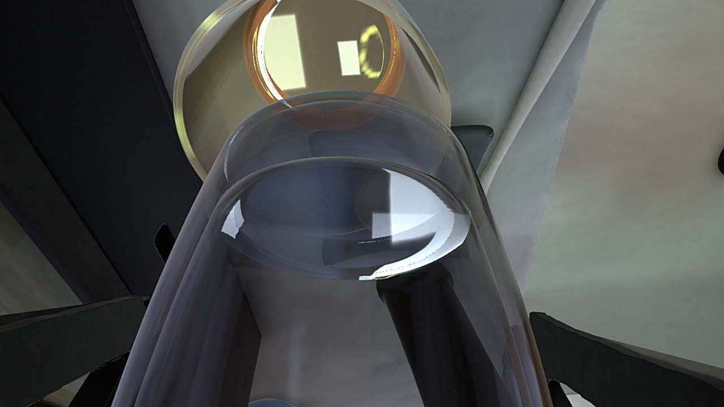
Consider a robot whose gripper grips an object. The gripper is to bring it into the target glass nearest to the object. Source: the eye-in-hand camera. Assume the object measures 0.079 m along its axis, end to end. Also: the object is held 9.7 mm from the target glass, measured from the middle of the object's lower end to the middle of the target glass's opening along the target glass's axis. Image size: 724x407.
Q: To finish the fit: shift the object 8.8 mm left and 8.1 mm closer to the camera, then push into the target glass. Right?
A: No. Tilt the object's rear end 18 degrees closer to the camera, pivoting on its leading end. Then make that move, and guide it straight in.
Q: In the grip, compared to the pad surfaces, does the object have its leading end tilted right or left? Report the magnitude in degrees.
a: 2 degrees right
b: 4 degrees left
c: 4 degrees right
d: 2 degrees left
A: d
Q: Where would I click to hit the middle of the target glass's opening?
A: x=315, y=135
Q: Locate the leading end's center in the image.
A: x=346, y=183
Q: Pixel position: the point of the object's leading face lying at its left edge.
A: x=223, y=175
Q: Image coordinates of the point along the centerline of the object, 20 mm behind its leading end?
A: x=344, y=253
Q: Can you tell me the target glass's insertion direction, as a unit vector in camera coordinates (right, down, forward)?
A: [-0.03, -0.60, 0.80]
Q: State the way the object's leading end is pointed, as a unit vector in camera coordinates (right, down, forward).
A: [0.01, -0.82, 0.57]
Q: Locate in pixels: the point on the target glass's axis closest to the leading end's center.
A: x=312, y=153
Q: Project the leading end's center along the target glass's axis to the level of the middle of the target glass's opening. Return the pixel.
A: x=346, y=164
